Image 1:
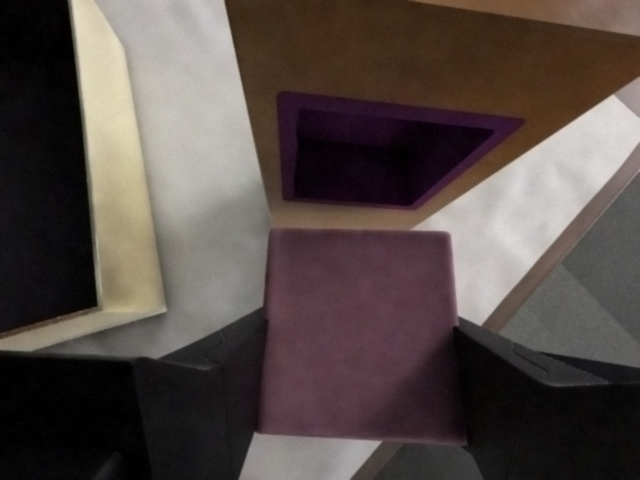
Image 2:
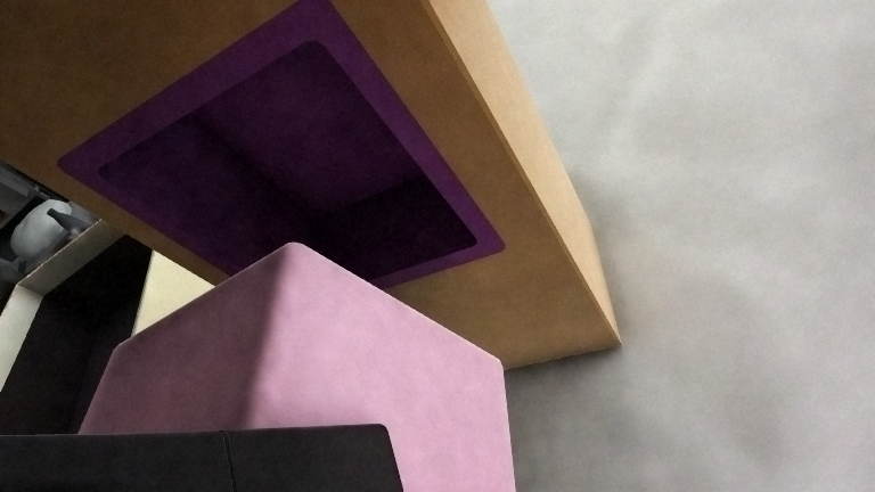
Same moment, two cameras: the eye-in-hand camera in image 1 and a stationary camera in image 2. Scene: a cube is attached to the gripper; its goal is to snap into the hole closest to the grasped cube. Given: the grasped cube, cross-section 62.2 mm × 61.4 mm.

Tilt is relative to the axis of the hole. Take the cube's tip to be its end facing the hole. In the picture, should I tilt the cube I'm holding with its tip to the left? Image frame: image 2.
No
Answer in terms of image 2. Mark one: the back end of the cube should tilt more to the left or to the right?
left
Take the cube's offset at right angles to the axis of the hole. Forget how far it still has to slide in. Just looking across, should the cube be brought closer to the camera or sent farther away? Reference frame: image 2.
closer
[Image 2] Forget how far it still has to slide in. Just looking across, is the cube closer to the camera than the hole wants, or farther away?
farther away
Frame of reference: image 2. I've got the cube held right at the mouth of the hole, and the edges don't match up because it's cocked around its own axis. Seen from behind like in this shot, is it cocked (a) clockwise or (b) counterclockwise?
b
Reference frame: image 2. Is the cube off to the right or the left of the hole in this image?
The right
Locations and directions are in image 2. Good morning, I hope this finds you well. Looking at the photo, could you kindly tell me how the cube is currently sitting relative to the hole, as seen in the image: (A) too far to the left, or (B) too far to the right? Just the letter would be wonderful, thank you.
B
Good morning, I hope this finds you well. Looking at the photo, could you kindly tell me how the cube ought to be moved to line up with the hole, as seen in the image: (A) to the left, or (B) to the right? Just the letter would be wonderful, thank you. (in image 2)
A
